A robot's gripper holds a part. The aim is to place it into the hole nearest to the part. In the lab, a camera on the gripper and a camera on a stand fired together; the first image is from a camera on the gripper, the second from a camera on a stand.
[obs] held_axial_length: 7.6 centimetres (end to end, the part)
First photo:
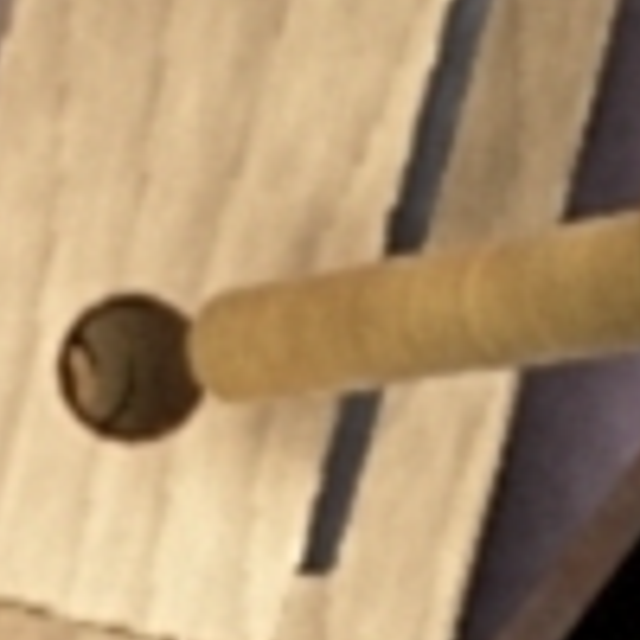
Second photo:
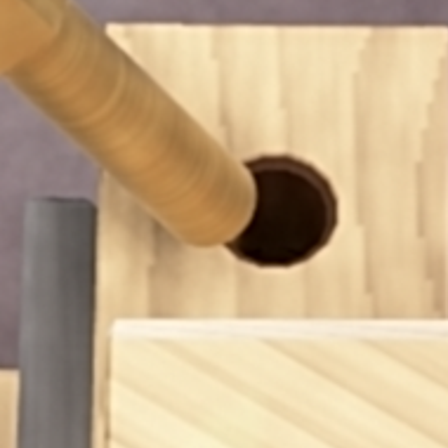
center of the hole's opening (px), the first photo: (134, 368)
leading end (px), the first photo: (226, 349)
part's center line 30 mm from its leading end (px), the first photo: (572, 292)
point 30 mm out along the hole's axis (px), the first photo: (254, 346)
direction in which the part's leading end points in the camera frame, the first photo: [-0.67, 0.12, 0.73]
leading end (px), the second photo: (216, 207)
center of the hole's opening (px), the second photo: (274, 210)
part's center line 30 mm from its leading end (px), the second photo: (52, 53)
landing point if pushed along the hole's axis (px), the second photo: (216, 236)
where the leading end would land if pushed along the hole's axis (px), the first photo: (210, 352)
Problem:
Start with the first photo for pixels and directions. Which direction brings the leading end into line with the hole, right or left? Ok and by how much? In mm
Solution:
left, 3.9 mm
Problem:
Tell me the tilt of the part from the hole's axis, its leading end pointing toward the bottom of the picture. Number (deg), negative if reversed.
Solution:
3
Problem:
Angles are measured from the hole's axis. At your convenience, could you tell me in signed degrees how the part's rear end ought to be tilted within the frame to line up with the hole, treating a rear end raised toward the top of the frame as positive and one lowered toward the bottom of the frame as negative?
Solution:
-3°
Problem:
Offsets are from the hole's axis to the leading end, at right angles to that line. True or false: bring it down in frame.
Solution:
True
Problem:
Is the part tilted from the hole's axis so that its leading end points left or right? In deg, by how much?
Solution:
left, 19°
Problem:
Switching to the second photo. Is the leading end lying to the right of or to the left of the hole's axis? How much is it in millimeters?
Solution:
left, 3.6 mm
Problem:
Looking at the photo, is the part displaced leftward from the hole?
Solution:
Yes
